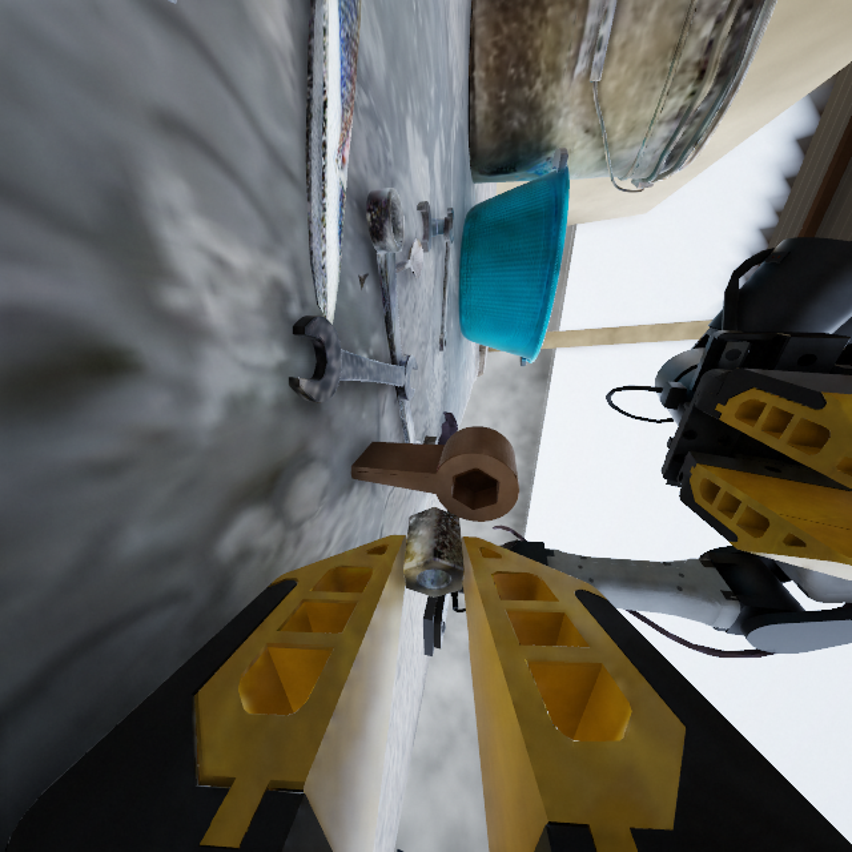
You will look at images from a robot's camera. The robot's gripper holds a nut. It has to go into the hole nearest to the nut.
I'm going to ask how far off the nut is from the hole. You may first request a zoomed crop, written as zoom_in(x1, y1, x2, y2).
zoom_in(320, 460, 520, 660)
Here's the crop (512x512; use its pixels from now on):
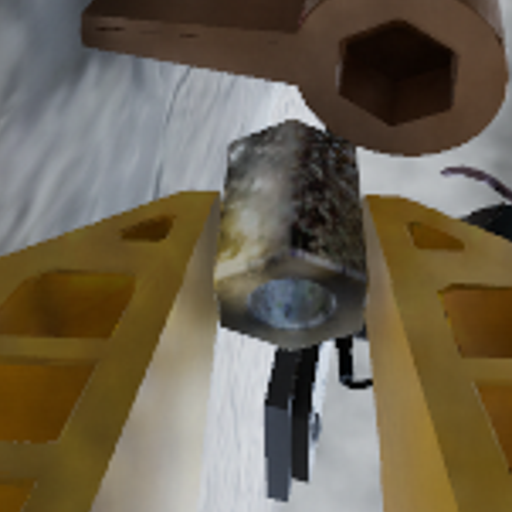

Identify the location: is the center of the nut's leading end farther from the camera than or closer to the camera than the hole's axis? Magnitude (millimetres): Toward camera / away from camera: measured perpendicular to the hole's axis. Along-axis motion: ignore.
Farther, 4.9 mm

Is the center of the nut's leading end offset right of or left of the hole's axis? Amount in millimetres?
Left, 12.3 mm

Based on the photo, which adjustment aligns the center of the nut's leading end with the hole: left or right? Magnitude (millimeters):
Right, 12.3 mm

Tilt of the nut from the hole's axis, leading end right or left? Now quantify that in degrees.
Left, 11°

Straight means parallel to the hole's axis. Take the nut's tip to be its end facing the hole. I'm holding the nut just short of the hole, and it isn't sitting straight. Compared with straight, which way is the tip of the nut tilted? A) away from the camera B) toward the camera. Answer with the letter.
B
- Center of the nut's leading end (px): (292, 168)
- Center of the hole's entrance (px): (395, 74)
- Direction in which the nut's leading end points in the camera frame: [0.03, -0.51, 0.86]
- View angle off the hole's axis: 38°
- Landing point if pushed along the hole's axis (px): (314, 82)
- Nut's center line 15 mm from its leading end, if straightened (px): (268, 263)
